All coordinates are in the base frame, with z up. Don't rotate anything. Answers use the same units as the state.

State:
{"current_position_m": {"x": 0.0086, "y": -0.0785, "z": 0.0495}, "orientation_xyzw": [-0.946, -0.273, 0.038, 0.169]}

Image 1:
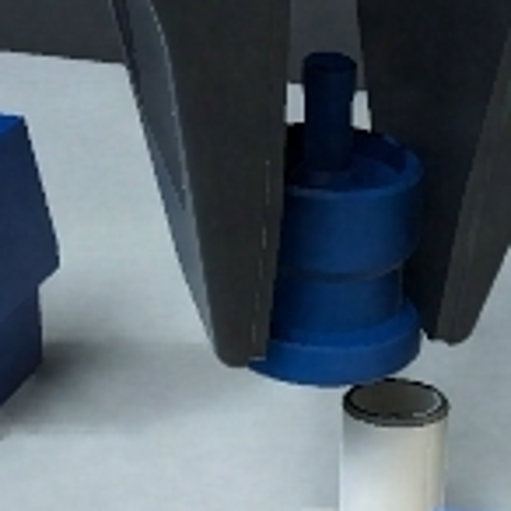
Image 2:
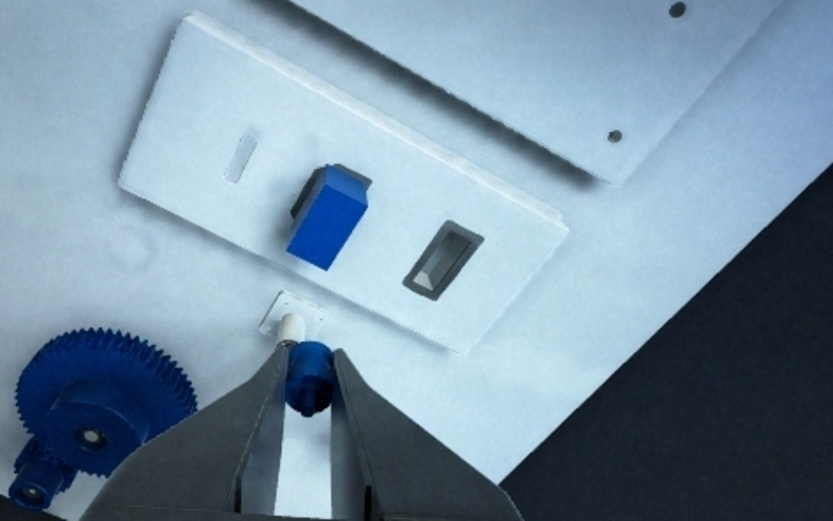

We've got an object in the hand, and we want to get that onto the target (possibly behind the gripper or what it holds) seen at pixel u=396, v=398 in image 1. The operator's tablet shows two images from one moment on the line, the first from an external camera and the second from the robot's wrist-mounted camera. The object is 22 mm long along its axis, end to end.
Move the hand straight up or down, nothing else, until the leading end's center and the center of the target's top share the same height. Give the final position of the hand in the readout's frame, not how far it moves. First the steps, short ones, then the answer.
Now at {"x": 0.0086, "y": -0.0785, "z": 0.0495}
Move by {"x": 0.0000, "y": 0.0000, "z": -0.0062}
x: 0.0086 + 0.0000 = 0.0086
y: -0.0785 + 0.0000 = -0.0785
z: 0.0495 - 0.0062 = 0.0433
=> {"x": 0.0086, "y": -0.0785, "z": 0.0433}
